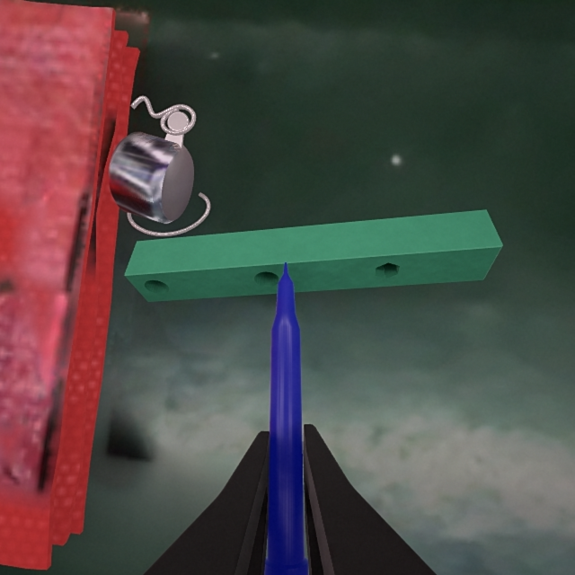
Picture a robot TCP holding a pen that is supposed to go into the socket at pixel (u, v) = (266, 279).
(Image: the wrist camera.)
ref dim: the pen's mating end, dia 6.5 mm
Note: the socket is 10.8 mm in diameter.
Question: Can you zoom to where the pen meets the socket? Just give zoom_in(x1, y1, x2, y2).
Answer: zoom_in(200, 200, 380, 380)
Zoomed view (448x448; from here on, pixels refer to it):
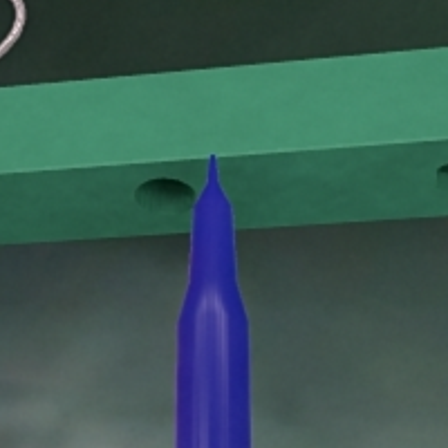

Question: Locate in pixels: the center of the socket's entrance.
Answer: (165,197)

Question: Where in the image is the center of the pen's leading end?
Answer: (212,155)

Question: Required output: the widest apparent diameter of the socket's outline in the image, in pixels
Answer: 63

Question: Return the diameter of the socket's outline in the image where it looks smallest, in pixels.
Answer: 37

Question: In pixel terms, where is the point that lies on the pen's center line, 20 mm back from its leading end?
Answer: (212,278)

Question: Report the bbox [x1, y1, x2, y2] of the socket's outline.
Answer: [134, 177, 197, 215]

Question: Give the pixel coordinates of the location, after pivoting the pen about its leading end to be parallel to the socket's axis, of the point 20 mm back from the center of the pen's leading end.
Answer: (209,265)

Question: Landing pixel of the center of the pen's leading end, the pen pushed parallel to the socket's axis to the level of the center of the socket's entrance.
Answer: (213,137)

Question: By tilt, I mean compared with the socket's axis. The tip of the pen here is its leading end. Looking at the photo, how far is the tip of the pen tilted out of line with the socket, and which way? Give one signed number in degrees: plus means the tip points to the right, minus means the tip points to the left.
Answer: -2°

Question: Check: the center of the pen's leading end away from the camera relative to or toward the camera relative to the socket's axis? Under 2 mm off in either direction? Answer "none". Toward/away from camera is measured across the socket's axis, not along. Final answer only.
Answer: toward

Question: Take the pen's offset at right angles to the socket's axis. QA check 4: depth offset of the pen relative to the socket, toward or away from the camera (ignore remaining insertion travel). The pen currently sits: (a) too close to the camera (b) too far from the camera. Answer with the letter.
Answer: a

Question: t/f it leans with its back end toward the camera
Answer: false

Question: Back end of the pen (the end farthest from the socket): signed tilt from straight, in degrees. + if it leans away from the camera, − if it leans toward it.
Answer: 12°

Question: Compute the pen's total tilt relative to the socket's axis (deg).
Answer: 12
